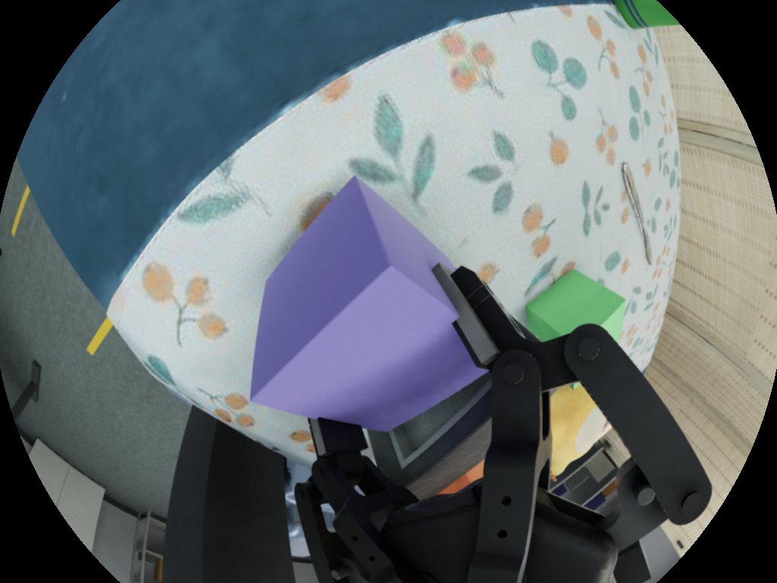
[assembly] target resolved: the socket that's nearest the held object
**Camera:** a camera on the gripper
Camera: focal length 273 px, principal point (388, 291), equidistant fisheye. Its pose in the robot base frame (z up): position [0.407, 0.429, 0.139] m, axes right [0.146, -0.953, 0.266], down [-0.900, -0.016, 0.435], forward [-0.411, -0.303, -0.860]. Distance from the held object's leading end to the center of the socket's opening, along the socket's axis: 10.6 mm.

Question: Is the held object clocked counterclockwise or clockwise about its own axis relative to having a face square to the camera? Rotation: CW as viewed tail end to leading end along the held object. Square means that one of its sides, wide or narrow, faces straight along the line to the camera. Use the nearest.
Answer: Clockwise
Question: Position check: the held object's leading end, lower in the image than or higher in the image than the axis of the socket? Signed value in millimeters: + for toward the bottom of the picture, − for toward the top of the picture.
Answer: -12.3
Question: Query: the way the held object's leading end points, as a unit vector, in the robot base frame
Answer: [-0.54, -0.83, -0.13]
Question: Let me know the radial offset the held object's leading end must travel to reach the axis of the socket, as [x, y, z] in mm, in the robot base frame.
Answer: [-10.4, 5.4, 3.9]
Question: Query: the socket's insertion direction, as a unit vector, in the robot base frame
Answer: [-0.46, -0.89, 0.00]
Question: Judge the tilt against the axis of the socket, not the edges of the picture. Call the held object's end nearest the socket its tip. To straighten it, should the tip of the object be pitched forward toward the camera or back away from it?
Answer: The tip should be pitched forward toward the camera.
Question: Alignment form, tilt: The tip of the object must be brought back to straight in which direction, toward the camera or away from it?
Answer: The tip must be brought back 9° toward the camera.
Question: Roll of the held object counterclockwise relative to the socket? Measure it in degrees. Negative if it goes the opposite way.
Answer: -12
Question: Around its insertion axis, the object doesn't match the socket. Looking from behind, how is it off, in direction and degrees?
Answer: Clockwise by 12°
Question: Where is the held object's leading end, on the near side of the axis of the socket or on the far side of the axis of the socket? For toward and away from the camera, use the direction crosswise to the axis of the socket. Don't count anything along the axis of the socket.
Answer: Near side
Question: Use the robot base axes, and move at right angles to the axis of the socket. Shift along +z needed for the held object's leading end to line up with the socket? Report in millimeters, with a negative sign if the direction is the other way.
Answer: 3.9
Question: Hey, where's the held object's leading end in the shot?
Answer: (420, 341)
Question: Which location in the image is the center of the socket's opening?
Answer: (424, 368)
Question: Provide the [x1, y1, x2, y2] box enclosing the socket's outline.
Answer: [372, 287, 507, 460]
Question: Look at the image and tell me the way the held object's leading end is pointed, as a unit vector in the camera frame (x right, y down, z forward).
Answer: [0.68, 0.44, 0.59]
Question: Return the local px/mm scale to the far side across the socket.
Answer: 1.2
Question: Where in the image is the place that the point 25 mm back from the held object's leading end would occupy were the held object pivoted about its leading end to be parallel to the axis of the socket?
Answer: (382, 323)
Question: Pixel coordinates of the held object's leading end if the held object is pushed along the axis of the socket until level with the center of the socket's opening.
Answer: (434, 348)
